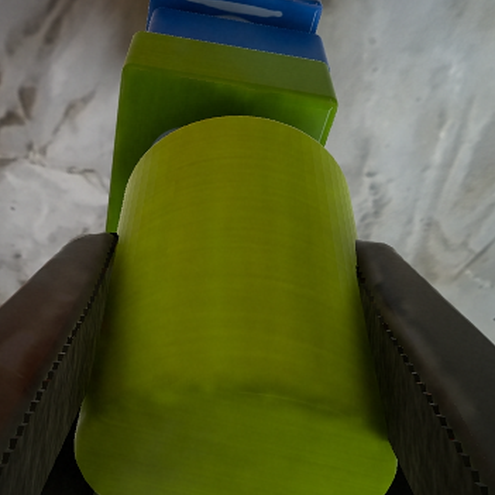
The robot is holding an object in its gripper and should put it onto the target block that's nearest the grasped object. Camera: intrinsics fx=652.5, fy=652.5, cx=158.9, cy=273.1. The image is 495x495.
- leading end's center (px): (234, 208)
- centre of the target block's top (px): (211, 179)
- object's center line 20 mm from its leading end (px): (233, 327)
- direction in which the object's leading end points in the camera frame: [0.09, -0.71, 0.70]
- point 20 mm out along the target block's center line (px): (206, 268)
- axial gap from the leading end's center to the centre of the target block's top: 9.8 mm
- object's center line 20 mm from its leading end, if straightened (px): (234, 315)
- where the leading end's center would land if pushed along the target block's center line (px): (235, 169)
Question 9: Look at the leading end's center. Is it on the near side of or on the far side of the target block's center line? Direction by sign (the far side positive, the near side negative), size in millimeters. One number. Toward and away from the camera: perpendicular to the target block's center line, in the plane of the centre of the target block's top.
-1.7
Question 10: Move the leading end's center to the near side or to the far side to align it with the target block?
far side
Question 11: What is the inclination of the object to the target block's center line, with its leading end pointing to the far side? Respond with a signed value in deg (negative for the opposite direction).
-5
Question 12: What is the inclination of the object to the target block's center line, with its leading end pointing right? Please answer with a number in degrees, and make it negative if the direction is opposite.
0
